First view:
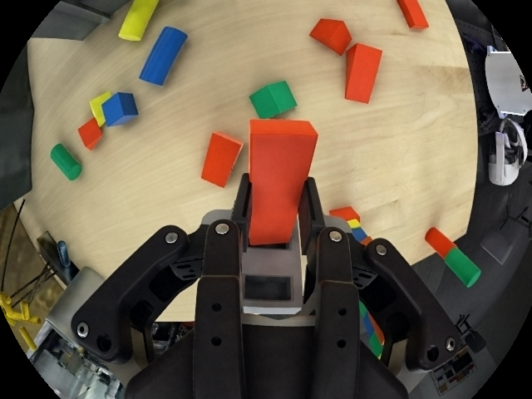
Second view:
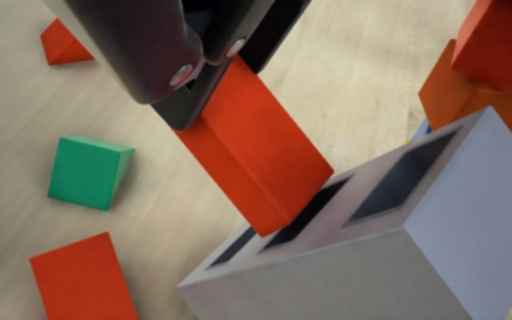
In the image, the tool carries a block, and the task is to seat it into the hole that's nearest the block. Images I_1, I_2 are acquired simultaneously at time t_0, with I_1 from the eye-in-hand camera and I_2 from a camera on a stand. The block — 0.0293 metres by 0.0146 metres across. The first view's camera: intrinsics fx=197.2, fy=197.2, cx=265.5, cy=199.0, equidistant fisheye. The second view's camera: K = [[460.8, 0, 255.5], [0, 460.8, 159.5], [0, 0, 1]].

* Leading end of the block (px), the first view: [268, 236]
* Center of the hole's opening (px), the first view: [268, 238]
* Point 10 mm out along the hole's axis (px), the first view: [269, 231]
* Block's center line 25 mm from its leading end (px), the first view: [271, 215]
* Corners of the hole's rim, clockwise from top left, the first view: [248, 228], [288, 230], [289, 249], [247, 247]
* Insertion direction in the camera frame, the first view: [-0.08, 0.66, 0.75]
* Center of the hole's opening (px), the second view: [307, 212]
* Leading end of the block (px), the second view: [300, 204]
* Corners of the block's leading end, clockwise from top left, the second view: [307, 188], [336, 171], [290, 224], [260, 240]
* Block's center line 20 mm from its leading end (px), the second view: [258, 153]
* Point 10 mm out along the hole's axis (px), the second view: [287, 187]
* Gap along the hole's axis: 3.4 mm
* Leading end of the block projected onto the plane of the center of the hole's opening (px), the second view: [306, 213]
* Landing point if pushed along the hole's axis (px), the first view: [268, 238]
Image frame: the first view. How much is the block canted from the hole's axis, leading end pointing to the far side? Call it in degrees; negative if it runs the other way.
-1.6
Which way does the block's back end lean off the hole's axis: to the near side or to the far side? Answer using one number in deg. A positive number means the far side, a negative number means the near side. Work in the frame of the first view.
1.6
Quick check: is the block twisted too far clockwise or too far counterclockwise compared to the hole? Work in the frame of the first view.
counterclockwise
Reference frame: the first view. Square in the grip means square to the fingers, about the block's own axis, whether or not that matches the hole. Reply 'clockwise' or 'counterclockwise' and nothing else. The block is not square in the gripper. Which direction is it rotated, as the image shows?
counterclockwise
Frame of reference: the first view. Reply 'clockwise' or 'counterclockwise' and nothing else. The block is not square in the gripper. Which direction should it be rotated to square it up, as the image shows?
clockwise
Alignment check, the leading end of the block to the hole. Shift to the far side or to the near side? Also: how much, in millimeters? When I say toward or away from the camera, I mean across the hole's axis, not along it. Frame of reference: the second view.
0.0 mm
